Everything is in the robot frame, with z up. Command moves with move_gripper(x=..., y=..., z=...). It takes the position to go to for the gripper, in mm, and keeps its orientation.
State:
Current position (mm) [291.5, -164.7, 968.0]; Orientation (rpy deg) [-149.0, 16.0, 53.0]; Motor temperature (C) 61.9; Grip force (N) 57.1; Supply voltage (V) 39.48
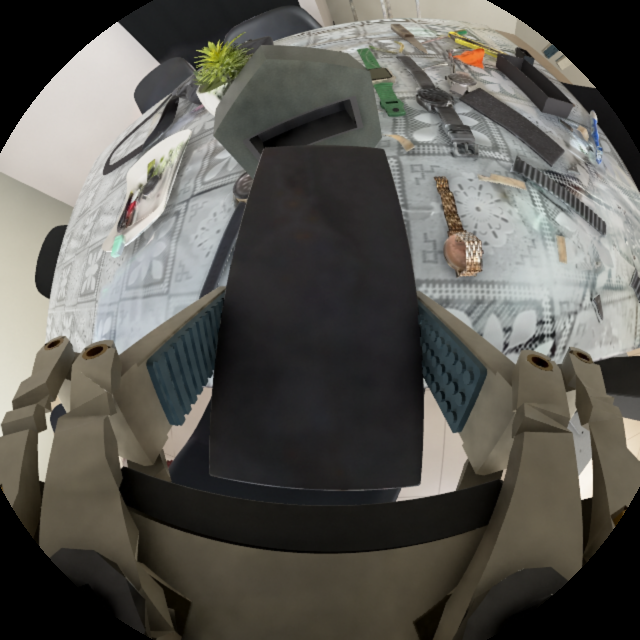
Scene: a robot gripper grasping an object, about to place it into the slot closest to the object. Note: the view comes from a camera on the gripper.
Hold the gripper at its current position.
move_gripper(x=291.5, y=-164.7, z=968.0)
